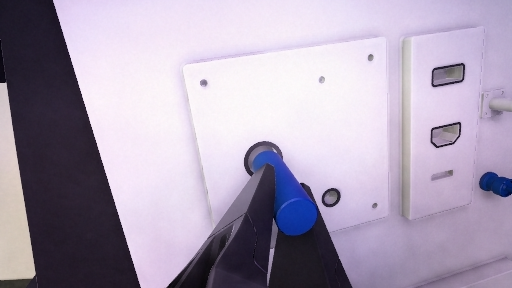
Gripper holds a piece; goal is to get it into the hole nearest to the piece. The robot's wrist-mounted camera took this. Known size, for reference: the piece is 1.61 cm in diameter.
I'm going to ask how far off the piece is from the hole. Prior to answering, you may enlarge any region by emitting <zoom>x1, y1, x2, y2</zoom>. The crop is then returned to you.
<zoom>230, 120, 340, 230</zoom>
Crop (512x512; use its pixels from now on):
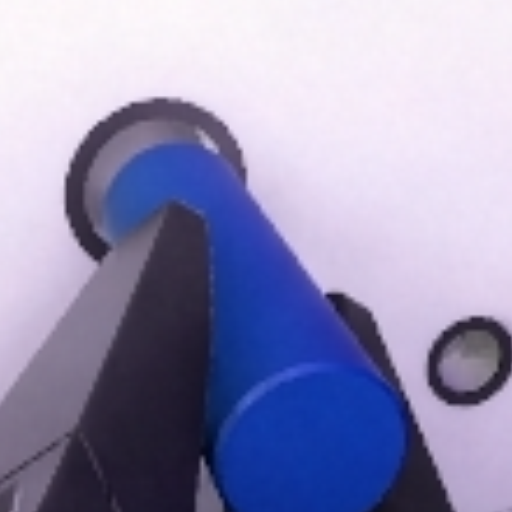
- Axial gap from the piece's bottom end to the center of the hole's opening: 6.0 mm
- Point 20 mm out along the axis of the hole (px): (206, 247)
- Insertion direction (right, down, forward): [-0.23, -0.24, 0.94]
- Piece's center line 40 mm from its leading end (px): (278, 394)
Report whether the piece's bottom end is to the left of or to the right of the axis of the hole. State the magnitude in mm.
Right, 0.2 mm
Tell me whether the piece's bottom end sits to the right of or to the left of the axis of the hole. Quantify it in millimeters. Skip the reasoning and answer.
Right, 0.2 mm
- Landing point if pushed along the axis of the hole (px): (158, 191)
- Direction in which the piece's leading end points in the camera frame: [-0.19, -0.33, 0.92]
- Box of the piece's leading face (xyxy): [101, 139, 241, 272]
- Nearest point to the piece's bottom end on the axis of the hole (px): (170, 205)
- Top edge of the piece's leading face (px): (174, 139)
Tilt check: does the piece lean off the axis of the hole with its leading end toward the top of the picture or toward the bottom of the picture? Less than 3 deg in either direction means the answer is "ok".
Up
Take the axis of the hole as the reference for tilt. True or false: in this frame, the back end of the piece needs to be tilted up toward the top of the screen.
True
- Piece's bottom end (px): (172, 207)
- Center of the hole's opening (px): (156, 190)
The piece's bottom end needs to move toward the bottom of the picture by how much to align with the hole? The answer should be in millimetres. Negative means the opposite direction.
-0.2
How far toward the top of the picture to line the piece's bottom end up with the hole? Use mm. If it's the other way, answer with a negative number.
0.2
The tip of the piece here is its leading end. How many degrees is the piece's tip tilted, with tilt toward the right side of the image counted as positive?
2°
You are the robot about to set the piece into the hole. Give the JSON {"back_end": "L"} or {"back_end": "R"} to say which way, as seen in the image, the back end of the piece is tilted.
{"back_end": "L"}
